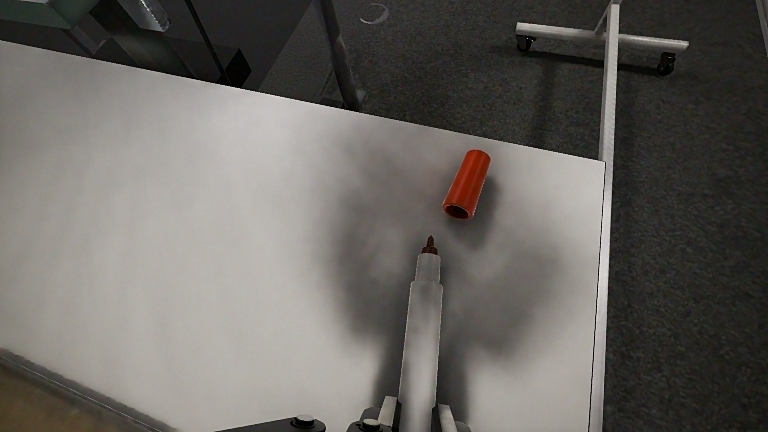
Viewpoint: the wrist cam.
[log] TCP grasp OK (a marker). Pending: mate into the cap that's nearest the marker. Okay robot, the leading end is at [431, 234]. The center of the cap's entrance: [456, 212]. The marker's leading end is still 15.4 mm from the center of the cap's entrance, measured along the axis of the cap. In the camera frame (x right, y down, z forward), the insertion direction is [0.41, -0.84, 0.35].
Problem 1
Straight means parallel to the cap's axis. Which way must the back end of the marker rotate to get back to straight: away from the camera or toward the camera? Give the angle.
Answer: Away from the camera, 4°
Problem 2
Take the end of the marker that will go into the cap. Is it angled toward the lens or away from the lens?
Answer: Away from the lens
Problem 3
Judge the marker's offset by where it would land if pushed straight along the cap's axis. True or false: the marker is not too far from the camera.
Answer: False
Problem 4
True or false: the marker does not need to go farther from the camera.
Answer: True
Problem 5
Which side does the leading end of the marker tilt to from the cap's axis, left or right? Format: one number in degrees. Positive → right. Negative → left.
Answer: -16
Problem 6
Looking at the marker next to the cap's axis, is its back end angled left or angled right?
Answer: Right
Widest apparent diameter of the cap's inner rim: 24 px
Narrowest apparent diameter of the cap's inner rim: 10 px
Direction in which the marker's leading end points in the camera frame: [0.15, -0.88, 0.45]
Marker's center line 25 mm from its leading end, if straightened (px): [412, 279]
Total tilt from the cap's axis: 16°
